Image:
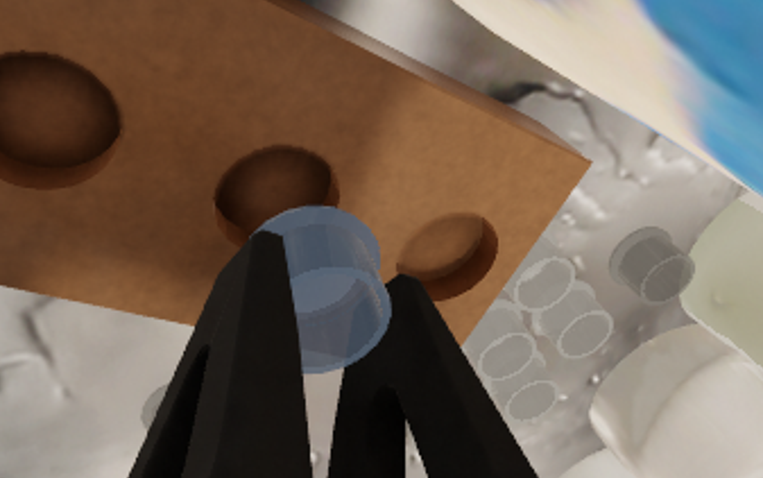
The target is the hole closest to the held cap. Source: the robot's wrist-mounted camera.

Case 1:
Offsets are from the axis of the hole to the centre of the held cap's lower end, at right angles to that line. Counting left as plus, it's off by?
-1.9 mm
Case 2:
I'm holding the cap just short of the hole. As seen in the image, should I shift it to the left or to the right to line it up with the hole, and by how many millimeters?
To the left, 1.9 mm
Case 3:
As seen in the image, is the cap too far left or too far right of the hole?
Too far right
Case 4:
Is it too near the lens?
Yes
